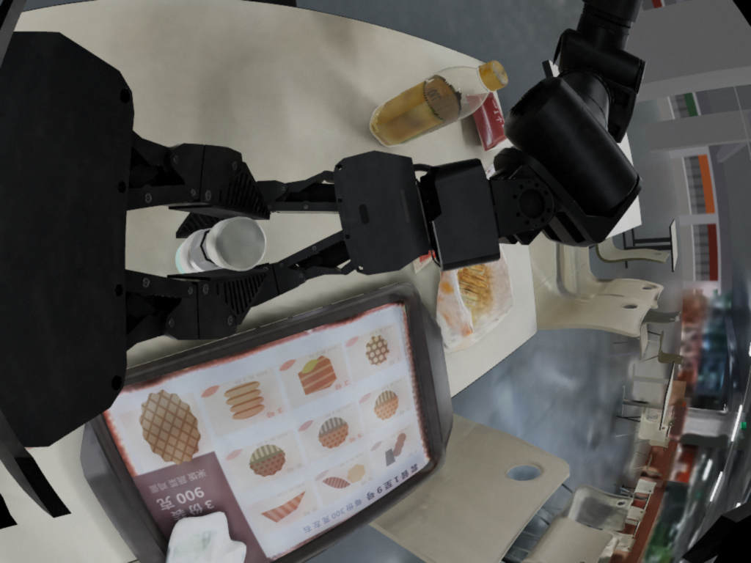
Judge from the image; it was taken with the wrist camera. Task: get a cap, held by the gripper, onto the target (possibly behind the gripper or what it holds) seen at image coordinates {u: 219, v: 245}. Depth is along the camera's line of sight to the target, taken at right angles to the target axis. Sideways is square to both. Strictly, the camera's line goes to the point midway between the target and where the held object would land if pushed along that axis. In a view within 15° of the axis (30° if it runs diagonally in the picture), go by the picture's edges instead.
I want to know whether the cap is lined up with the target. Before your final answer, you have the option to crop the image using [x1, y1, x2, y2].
[180, 190, 280, 290]
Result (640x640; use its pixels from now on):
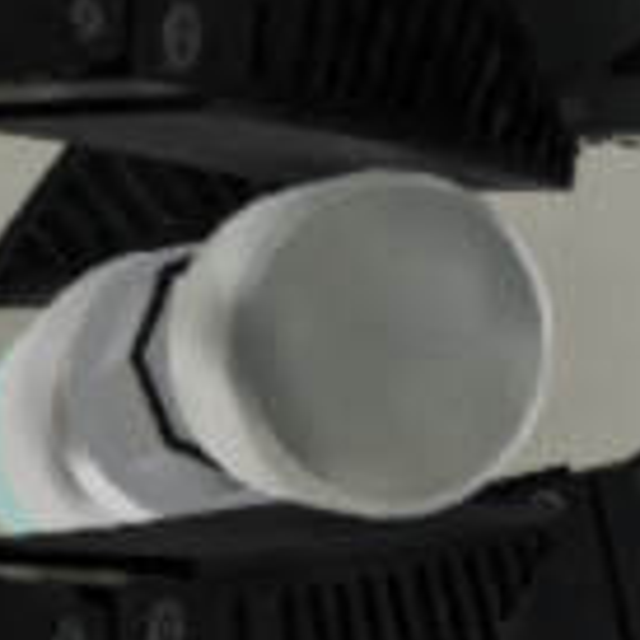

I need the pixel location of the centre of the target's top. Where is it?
[251, 356]

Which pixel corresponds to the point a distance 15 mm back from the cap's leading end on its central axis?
[363, 344]

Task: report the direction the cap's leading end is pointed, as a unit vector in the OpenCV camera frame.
[-0.64, -0.09, 0.77]

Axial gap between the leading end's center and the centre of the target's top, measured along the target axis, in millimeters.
Hard to tell from nearly end-on: about 0 to 20 mm. A look from the side would help.

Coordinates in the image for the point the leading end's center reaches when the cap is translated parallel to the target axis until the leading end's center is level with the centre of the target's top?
[300, 353]

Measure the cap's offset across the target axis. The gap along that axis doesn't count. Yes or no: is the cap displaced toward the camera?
No

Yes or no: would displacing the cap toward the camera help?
Yes

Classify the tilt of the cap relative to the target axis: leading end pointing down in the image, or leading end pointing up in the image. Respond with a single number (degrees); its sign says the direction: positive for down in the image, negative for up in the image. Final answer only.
-7
